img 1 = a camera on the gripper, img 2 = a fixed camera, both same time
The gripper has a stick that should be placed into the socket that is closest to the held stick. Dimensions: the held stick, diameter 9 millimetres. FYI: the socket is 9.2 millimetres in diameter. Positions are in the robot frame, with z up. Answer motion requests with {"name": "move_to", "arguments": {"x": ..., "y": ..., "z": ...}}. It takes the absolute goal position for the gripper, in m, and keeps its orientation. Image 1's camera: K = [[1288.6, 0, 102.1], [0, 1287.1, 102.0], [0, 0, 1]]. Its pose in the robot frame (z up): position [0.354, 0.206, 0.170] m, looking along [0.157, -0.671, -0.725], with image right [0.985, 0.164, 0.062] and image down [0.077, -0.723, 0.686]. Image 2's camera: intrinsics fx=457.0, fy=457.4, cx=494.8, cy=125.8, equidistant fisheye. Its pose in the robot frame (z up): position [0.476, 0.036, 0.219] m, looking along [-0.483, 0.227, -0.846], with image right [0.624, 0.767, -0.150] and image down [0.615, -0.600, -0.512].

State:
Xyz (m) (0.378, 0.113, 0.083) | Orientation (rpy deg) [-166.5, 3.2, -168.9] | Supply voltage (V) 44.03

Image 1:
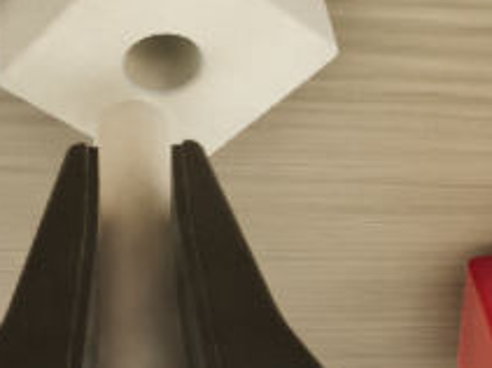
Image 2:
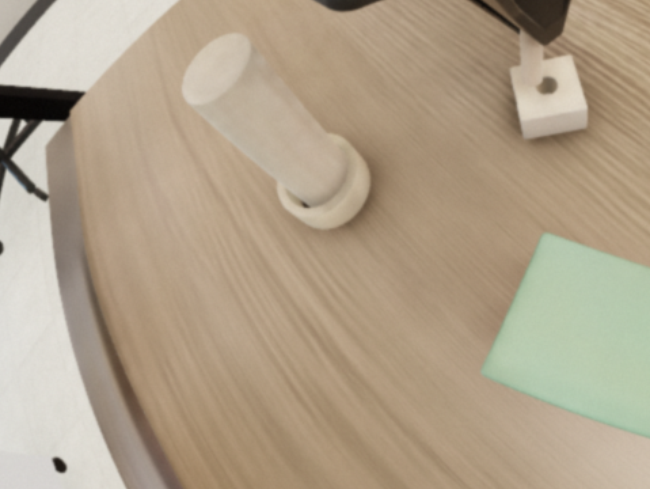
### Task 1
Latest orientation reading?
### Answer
[-166.5, 3.2, -168.9]

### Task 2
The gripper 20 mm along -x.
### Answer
{"name": "move_to", "arguments": {"x": 0.358, "y": 0.113, "z": 0.083}}

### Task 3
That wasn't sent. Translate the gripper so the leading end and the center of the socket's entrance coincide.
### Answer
{"name": "move_to", "arguments": {"x": 0.381, "y": 0.118, "z": 0.077}}
